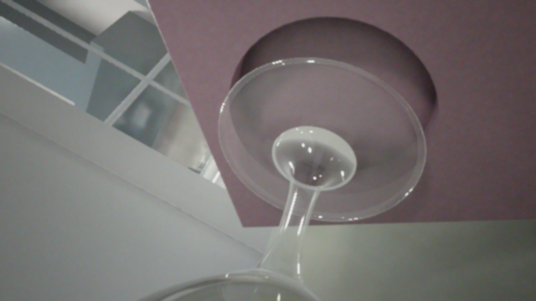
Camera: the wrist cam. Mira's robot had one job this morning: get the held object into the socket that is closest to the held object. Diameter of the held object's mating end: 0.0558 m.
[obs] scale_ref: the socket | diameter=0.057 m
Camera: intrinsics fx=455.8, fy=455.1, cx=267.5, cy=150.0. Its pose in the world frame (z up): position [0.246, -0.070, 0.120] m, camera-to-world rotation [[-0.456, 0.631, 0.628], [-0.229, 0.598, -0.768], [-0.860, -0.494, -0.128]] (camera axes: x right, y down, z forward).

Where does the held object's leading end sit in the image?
(317, 147)
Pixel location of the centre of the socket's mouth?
(328, 117)
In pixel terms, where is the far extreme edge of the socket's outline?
(310, 190)
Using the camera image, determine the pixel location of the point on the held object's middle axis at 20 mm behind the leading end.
(301, 200)
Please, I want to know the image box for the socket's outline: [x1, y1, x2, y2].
[228, 17, 439, 194]
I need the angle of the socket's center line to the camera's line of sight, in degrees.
33.7°
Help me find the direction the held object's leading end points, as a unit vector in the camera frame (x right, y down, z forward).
[0.27, -0.64, 0.72]
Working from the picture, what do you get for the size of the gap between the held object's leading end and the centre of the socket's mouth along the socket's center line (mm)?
7.0 mm
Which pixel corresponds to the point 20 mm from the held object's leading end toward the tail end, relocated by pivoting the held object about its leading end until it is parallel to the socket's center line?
(304, 197)
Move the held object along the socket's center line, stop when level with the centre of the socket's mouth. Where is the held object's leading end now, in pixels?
(320, 132)
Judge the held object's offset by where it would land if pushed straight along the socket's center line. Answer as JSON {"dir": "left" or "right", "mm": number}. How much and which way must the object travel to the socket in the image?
{"dir": "right", "mm": 1.0}
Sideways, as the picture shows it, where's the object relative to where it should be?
Too far left
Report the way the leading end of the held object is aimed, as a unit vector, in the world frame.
[-0.08, -1.00, 0.00]
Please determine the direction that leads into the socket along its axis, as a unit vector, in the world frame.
[0.00, -1.00, 0.00]
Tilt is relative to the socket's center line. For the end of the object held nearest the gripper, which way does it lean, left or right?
left
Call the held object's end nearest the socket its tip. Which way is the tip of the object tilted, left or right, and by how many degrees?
Right, 1.7 degrees
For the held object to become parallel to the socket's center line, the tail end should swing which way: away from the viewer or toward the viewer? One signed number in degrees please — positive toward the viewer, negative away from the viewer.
4.1
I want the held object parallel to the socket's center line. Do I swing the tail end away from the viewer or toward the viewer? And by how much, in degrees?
Toward, 4.1°
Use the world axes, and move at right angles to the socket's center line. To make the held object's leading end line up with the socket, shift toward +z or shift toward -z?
+z
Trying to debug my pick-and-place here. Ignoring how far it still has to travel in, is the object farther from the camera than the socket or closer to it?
Farther
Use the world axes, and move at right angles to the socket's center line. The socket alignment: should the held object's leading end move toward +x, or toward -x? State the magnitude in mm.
-x, 5.7 mm
